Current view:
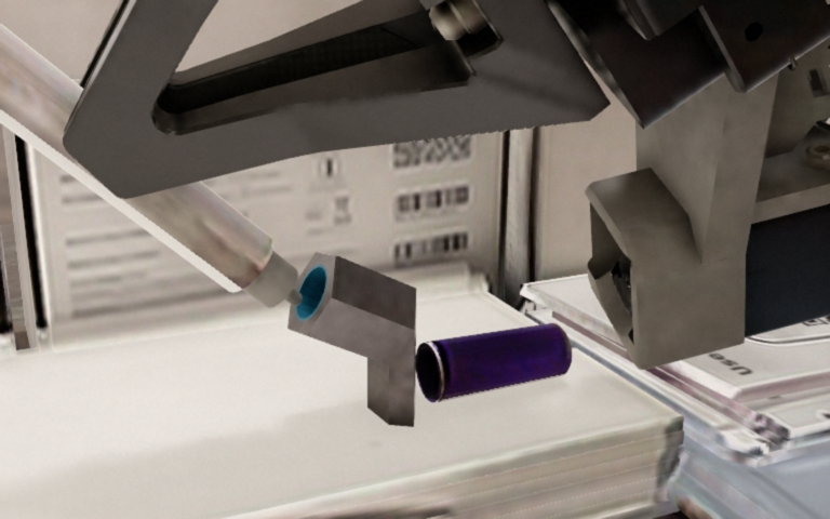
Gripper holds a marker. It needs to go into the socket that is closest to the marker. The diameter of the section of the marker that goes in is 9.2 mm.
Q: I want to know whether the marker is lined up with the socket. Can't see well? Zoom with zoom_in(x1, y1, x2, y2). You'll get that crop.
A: zoom_in(110, 120, 350, 360)
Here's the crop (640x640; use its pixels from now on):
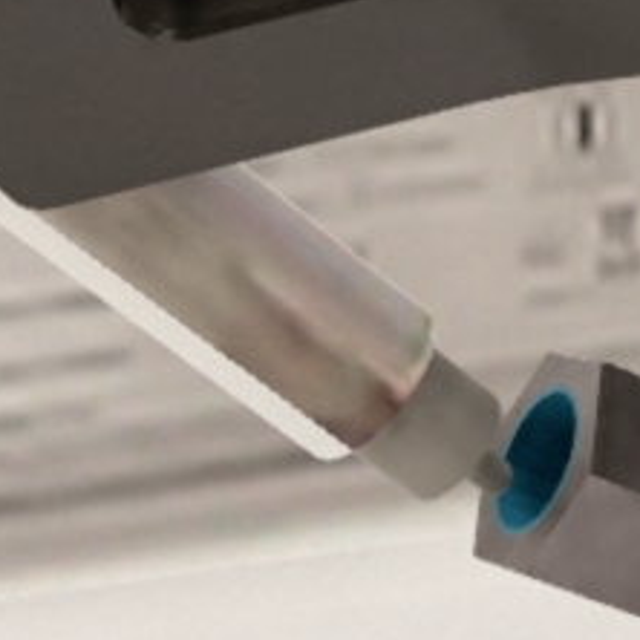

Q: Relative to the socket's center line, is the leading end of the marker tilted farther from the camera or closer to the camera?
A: Farther

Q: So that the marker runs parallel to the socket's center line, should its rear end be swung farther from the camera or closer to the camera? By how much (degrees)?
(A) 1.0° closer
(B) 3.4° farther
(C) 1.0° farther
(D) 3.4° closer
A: B

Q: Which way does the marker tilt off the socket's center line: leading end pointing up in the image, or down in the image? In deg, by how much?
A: Down, 14.8°

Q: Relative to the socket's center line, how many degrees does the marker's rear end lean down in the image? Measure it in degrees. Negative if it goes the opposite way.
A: -14.8

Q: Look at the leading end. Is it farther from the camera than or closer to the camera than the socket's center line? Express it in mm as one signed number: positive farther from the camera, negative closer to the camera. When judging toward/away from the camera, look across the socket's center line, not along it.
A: 1.7

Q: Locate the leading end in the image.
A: [507, 486]

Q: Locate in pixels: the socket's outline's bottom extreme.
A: [509, 528]

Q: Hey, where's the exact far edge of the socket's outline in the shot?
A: [507, 449]

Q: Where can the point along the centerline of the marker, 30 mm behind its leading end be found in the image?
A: [190, 244]

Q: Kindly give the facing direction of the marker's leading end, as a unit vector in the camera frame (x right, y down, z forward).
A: [0.65, 0.56, 0.51]

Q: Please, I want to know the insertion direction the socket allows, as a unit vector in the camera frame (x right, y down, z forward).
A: [0.80, 0.34, 0.50]

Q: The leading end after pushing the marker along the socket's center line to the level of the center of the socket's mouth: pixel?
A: [514, 489]
